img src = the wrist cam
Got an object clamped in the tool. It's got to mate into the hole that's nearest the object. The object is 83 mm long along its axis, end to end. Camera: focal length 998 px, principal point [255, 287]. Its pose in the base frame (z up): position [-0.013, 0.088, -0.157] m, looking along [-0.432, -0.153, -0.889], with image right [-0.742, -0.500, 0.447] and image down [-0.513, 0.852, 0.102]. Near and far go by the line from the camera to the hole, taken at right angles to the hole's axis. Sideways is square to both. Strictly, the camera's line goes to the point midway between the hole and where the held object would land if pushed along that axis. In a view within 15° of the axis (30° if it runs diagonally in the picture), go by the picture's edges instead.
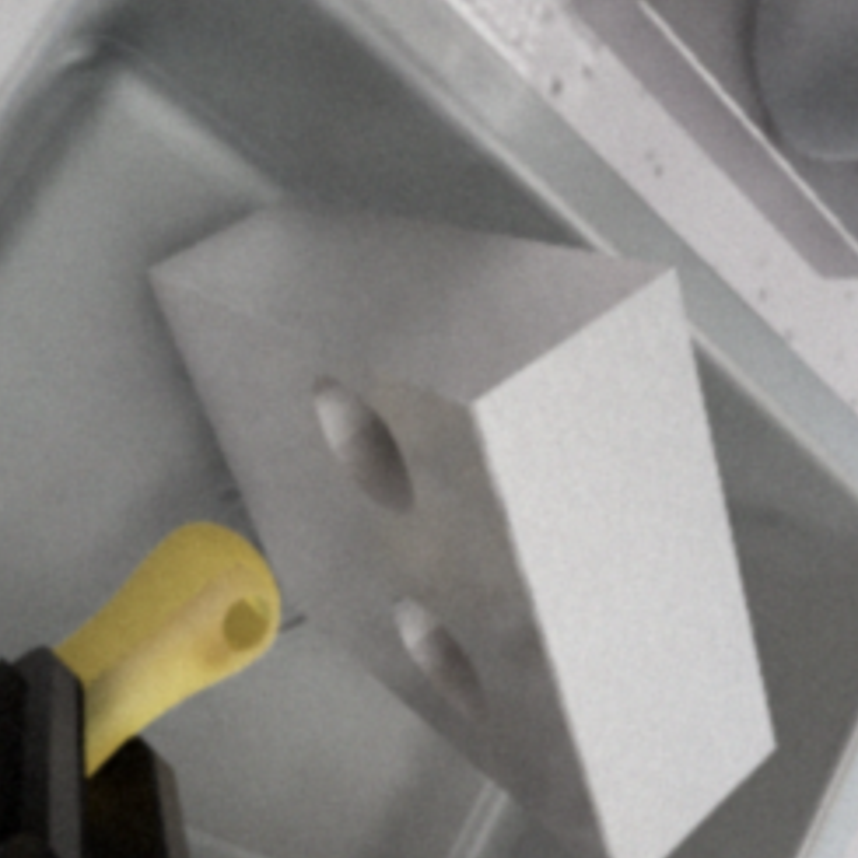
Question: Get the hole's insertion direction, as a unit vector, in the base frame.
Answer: [-0.52, -0.85, 0.00]
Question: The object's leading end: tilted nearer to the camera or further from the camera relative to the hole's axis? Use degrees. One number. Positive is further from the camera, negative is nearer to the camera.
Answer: -5
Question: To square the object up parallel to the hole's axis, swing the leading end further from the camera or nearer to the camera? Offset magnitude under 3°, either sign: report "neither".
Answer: Further
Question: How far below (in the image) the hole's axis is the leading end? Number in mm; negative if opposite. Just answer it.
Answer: 5.2
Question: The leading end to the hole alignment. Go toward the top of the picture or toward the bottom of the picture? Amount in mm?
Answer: Up, 5.2 mm
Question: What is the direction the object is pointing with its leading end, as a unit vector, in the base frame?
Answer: [-0.41, -0.91, 0.02]
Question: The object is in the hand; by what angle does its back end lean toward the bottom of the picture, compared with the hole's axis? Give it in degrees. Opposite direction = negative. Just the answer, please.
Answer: 5
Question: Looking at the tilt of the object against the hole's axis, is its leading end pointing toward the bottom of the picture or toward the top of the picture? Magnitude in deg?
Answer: Up, 5°
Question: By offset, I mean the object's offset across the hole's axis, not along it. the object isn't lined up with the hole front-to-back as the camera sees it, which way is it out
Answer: back, away from the camera
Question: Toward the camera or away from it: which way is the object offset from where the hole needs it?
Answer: Away
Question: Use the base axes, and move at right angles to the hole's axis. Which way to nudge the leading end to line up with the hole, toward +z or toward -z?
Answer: +z
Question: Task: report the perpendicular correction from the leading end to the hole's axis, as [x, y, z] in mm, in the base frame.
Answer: [9.2, -5.6, 8.0]
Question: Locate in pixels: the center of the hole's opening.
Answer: [361, 445]
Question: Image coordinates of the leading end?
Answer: [259, 555]
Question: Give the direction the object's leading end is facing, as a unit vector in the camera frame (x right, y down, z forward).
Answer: [0.77, -0.56, 0.30]
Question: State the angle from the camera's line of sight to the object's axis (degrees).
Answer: 82°
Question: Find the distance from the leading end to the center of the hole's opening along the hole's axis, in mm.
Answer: 19.6 mm
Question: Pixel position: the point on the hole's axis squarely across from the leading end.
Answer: [257, 514]
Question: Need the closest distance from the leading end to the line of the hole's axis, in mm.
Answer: 13.4 mm
